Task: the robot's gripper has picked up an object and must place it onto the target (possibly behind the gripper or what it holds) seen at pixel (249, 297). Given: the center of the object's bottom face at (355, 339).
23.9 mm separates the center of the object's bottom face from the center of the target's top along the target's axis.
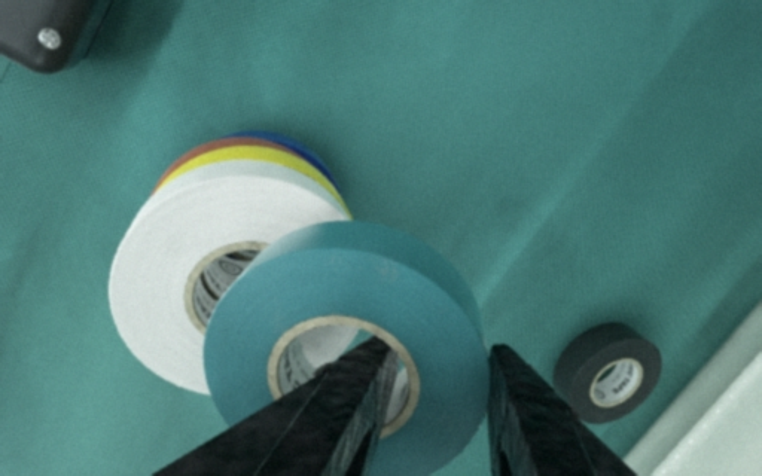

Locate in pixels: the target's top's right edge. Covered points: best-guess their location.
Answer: (372, 273)
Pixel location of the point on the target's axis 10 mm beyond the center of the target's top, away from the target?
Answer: (249, 315)
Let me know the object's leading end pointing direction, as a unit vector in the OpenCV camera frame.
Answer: [0.11, -0.36, 0.93]
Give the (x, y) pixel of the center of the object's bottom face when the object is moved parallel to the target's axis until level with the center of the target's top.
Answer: (340, 296)
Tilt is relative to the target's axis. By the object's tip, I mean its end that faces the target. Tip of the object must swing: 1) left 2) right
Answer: 1
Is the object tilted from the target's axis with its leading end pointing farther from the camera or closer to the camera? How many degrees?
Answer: 4° farther
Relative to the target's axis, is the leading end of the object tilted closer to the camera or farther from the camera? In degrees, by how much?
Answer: 4° farther
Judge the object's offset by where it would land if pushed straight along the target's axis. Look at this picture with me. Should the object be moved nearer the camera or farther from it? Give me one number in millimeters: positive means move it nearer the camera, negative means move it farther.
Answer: +6.1 mm
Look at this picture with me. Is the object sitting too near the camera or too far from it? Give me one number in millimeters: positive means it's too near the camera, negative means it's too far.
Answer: -6.1 mm
